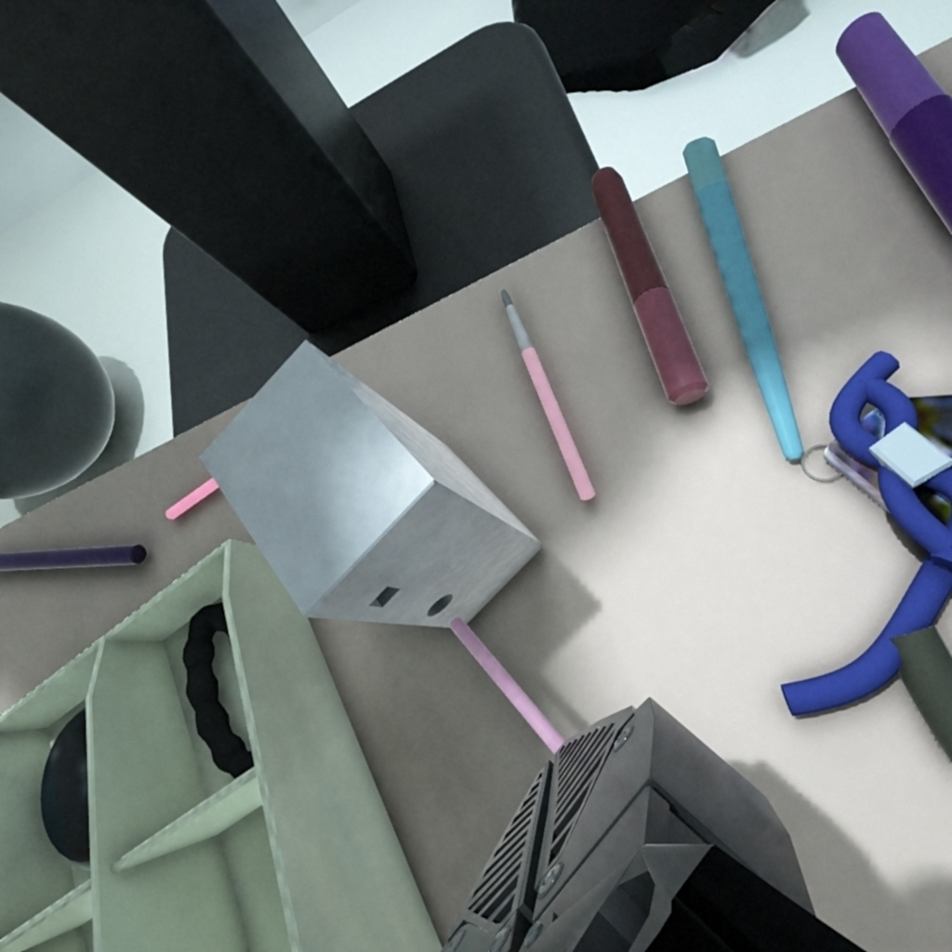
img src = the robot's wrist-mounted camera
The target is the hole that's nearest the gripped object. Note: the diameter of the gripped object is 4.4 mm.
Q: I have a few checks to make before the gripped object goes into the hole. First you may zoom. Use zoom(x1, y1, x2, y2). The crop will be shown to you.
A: zoom(380, 570, 530, 720)
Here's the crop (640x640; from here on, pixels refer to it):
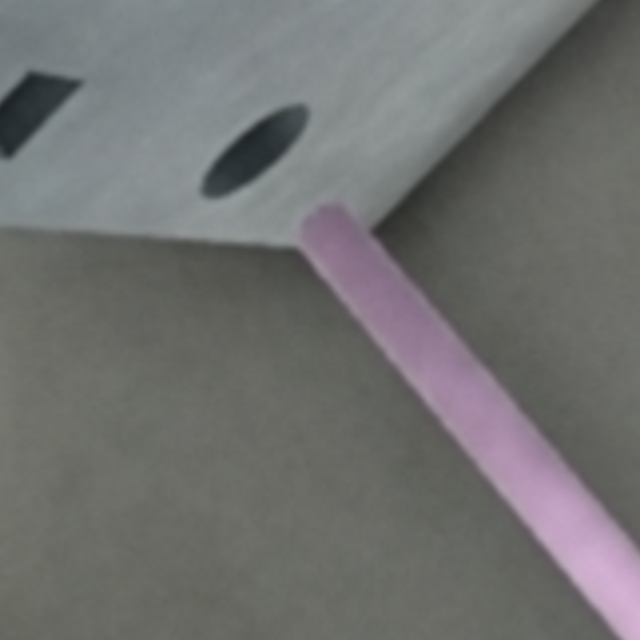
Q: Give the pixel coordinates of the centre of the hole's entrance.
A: [255, 152]
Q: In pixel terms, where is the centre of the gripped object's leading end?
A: [316, 219]
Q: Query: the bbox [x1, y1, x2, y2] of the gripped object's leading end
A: [292, 196, 341, 242]
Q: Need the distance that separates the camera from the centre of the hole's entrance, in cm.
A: 18.9 cm
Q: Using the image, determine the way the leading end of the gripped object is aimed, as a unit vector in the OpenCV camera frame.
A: [-0.60, -0.54, 0.59]
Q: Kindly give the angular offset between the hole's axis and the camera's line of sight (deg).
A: 71°
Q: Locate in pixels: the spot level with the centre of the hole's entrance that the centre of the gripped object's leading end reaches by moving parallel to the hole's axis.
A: [261, 151]
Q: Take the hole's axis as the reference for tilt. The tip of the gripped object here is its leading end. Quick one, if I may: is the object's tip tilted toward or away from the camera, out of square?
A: Away
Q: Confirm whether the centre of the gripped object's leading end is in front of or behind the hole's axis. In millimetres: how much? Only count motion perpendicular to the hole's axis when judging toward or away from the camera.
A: behind, 1 mm
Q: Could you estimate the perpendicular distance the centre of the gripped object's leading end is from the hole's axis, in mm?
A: 1 mm
